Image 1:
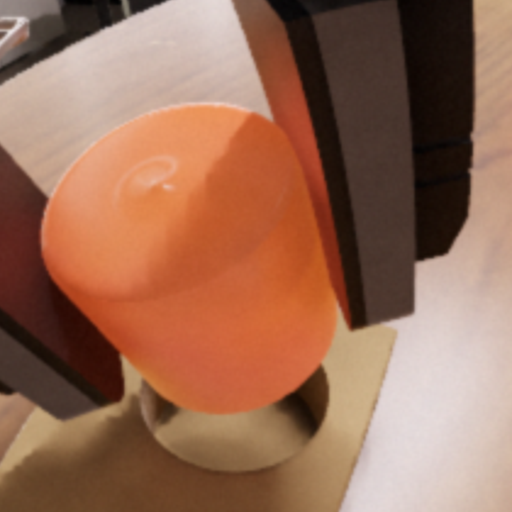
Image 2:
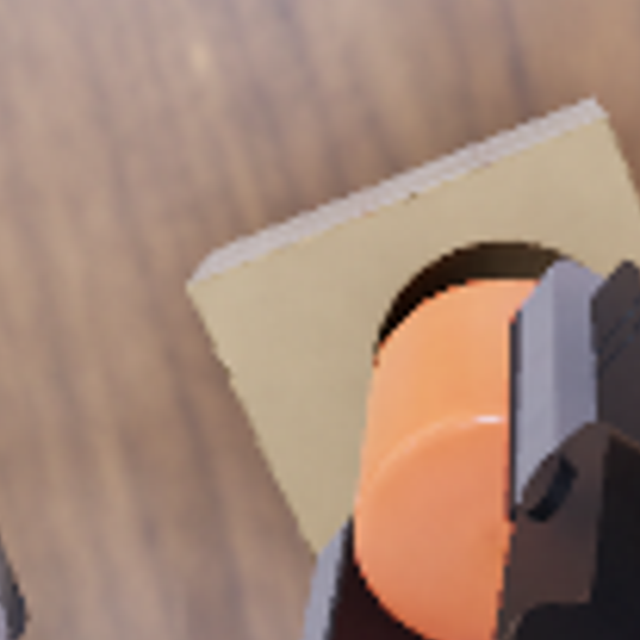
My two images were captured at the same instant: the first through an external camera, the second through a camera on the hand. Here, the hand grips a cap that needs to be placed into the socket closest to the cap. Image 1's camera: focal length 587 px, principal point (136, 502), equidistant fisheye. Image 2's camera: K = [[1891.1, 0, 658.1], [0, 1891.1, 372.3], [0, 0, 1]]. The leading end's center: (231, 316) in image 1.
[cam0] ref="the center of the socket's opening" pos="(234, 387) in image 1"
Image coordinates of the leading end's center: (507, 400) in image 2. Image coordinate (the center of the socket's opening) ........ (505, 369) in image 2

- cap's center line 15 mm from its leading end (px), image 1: (192, 246)
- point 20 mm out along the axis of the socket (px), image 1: (228, 291)
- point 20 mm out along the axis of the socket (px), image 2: (510, 415)
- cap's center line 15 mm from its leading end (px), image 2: (505, 482)
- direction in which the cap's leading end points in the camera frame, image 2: [-0.06, -0.50, 0.87]
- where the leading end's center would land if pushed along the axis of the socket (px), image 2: (504, 366)
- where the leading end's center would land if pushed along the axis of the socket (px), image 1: (235, 385)
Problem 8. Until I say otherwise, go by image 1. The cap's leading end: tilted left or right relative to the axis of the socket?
right
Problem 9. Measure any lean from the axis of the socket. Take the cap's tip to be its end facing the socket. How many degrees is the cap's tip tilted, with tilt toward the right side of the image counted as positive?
14°
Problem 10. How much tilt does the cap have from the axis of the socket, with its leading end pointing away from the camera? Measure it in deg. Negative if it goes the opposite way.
10
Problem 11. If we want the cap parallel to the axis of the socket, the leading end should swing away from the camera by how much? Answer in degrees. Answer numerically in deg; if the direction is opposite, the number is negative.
-10
